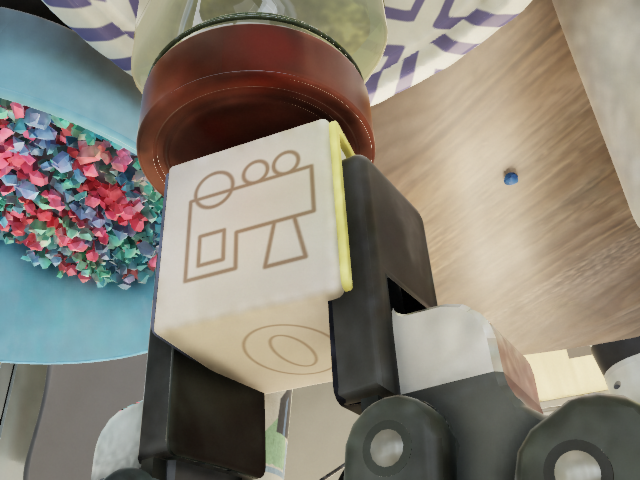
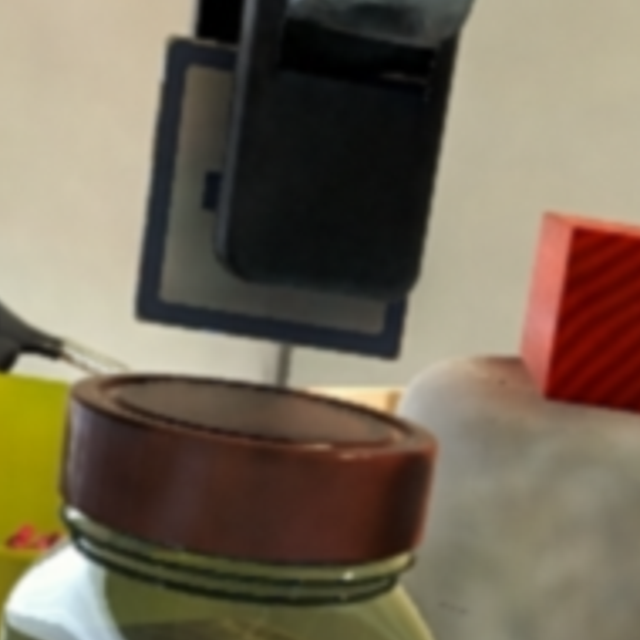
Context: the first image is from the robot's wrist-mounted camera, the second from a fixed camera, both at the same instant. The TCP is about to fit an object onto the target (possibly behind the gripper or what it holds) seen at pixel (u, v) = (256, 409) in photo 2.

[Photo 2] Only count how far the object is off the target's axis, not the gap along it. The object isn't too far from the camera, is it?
Yes, it is.
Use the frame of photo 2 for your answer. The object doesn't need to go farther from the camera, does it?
No, it doesn't.
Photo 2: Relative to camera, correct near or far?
Near
